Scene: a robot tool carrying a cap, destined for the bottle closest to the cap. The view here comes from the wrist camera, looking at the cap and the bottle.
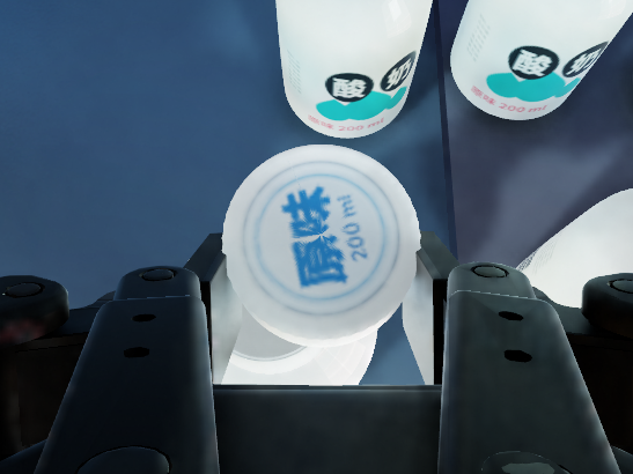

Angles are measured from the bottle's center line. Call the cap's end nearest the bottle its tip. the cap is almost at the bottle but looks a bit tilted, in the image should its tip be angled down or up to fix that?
its tip should be angled down.

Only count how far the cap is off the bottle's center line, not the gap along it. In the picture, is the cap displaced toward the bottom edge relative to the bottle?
No

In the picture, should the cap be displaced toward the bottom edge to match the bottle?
Yes

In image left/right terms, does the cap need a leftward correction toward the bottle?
Yes

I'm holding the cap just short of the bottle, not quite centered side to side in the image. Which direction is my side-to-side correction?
Leftward.
